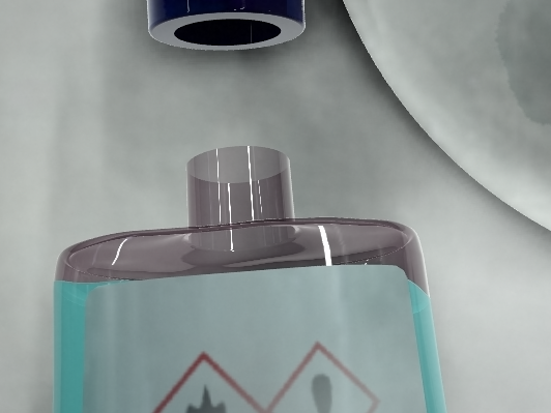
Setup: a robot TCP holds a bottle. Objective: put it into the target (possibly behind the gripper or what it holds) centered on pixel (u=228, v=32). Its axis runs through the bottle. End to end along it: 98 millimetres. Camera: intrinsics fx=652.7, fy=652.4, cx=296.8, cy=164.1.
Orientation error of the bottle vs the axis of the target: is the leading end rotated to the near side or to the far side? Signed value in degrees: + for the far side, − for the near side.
17
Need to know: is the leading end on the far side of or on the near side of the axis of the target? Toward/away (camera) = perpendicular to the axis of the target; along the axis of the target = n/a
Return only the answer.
far side
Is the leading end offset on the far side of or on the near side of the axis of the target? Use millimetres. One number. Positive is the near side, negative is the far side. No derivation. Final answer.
-2.6
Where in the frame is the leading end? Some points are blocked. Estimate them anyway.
(238, 165)
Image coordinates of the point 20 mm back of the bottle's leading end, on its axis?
(247, 304)
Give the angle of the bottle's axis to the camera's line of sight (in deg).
69°
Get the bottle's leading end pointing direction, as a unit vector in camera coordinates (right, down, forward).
[-0.09, -0.93, 0.35]
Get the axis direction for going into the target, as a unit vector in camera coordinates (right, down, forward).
[-0.07, -1.00, 0.06]
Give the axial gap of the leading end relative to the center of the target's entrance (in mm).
19.1 mm
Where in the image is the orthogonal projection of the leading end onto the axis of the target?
(236, 164)
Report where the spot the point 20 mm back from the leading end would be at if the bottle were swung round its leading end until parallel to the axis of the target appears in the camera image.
(246, 304)
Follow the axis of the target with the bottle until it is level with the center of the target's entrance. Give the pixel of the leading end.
(229, 36)
